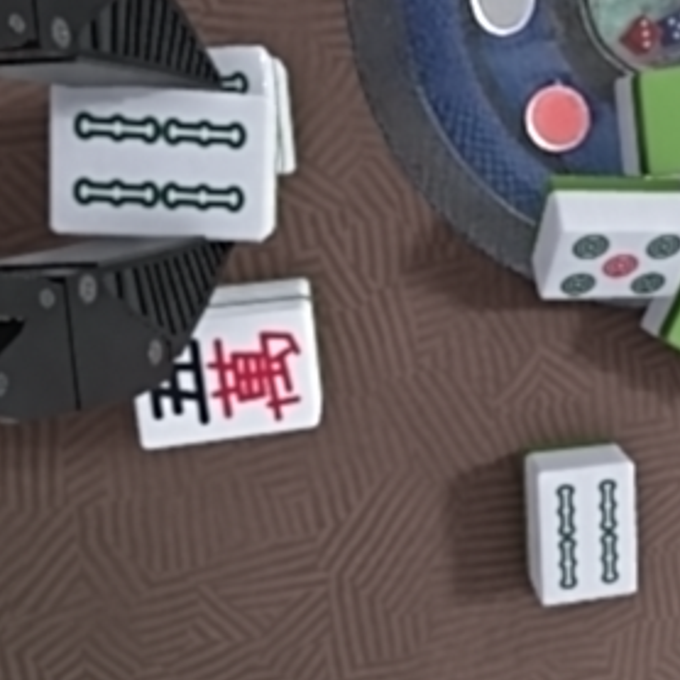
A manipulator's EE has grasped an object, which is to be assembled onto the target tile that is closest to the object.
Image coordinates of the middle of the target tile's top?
(177, 115)
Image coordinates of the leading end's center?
(183, 163)
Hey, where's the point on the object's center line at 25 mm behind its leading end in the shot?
(160, 163)
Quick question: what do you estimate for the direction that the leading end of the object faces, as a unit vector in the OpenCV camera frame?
[-0.17, -0.10, 0.98]
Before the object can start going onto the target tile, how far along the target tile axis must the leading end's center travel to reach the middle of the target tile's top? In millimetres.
Hard to tell from nearly end-on: about 0 to 7 mm. A look from the side would help.
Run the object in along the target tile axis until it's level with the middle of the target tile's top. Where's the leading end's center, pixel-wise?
(185, 163)
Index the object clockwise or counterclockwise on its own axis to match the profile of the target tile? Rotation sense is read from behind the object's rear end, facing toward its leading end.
Counterclockwise
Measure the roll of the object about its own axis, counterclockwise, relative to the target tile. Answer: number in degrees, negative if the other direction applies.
-7
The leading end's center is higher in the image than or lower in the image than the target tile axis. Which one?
Lower
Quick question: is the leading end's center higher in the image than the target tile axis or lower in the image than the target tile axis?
Lower
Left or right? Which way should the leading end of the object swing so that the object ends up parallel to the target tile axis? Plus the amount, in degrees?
0°
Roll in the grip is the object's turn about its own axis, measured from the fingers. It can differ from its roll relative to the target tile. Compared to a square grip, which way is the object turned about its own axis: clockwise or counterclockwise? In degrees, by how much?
Clockwise, 6°
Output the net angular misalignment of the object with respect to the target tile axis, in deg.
0°
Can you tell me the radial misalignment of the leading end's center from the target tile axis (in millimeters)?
13.1 mm
